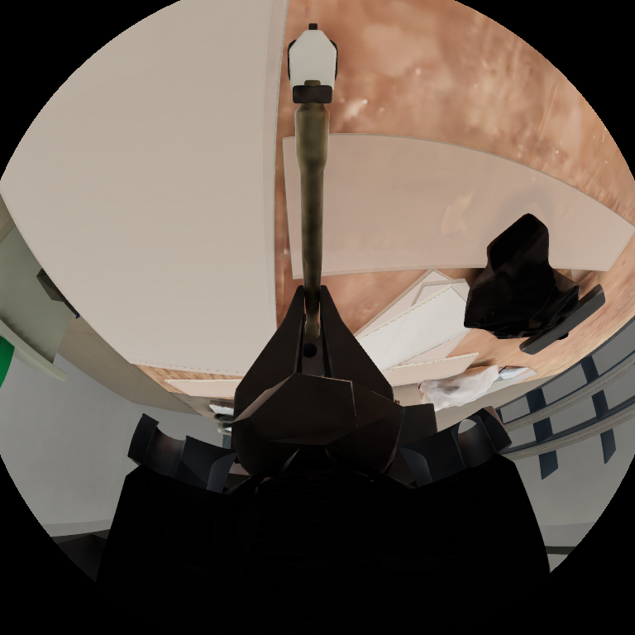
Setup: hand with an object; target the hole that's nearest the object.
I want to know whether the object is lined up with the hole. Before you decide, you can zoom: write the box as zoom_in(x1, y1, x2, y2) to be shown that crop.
zoom_in(260, 280, 360, 380)
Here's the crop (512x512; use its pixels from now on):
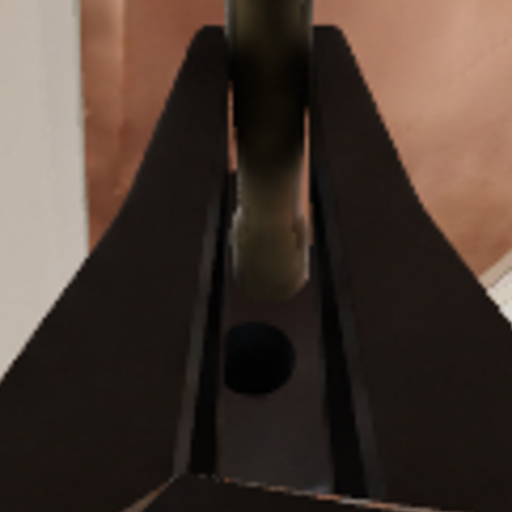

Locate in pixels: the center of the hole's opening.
(254, 358)

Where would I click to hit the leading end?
(270, 273)

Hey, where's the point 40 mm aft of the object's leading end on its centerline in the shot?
(269, 64)

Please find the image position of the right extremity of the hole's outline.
(295, 358)

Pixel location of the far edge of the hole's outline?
(254, 321)

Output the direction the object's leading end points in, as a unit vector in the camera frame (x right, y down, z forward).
[-0.01, 0.62, 0.78]

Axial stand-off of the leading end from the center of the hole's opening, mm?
20.0 mm

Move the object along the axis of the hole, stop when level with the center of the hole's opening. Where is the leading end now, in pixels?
(269, 342)

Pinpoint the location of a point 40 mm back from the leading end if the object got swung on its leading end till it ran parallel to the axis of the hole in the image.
(274, 82)

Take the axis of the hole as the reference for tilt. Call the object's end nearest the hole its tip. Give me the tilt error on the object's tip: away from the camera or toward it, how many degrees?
Toward the camera, 4°

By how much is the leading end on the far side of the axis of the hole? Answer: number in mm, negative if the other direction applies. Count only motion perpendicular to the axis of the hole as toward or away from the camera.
2.6
